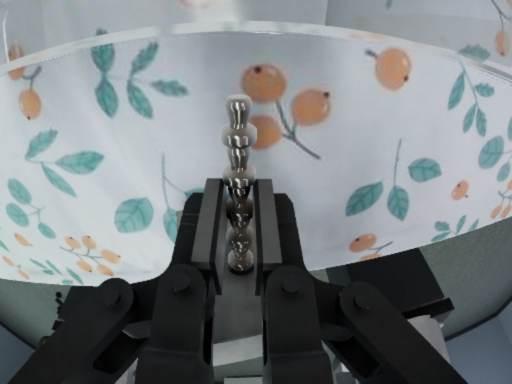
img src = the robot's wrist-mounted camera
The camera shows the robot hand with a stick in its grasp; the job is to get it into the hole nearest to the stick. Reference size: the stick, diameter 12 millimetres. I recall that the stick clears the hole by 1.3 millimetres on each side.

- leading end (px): (240, 262)
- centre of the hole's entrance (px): (241, 264)
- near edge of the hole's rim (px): (241, 275)
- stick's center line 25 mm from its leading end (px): (239, 225)
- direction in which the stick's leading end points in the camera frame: [-0.03, 0.81, 0.59]
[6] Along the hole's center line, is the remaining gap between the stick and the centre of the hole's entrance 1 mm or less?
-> no
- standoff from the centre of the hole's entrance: 3.1 mm
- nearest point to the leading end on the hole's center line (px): (241, 260)
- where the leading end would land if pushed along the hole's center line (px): (241, 266)
